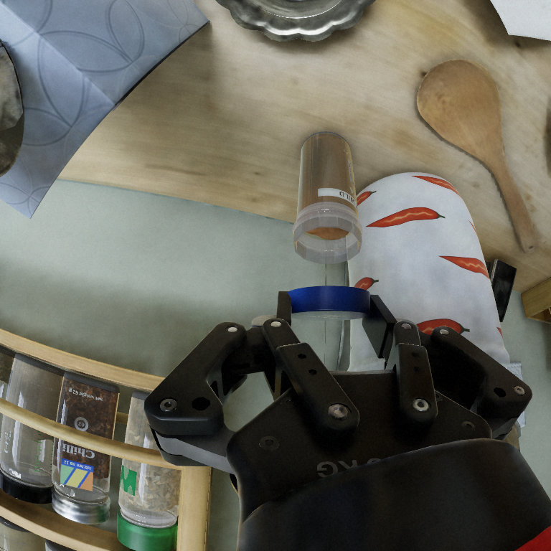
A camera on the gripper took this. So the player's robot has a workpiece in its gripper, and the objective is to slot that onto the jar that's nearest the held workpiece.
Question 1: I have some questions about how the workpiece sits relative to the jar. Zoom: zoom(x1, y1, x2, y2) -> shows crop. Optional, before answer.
zoom(270, 200, 410, 340)
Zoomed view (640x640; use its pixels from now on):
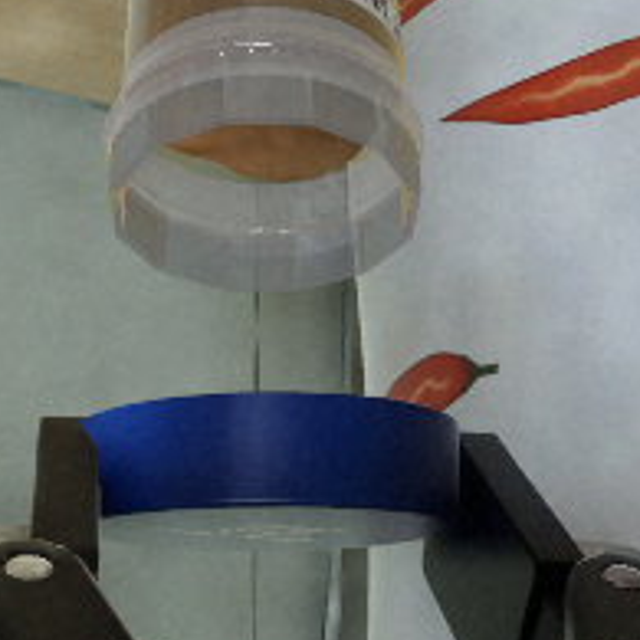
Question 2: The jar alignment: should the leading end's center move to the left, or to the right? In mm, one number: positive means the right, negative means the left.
-0.2
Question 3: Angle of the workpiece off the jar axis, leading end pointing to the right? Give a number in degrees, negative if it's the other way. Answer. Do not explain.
-1
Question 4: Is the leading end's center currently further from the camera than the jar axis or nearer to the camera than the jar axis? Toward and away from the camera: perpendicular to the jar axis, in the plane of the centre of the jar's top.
Further
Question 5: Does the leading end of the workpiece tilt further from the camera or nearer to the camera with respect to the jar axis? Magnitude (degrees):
Nearer, 13°
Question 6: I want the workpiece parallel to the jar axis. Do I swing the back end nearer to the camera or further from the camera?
Nearer
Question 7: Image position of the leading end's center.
x=266, y=433
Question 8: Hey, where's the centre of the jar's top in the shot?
x=264, y=213
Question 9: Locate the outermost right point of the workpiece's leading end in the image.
x=459, y=430
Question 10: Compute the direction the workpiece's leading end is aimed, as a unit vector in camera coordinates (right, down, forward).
[0.03, -0.97, 0.26]
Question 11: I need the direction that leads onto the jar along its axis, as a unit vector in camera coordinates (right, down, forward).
[0.09, -0.88, 0.46]
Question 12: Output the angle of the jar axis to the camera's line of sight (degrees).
56°
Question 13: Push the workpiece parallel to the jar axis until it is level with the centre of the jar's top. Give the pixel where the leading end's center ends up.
x=265, y=223
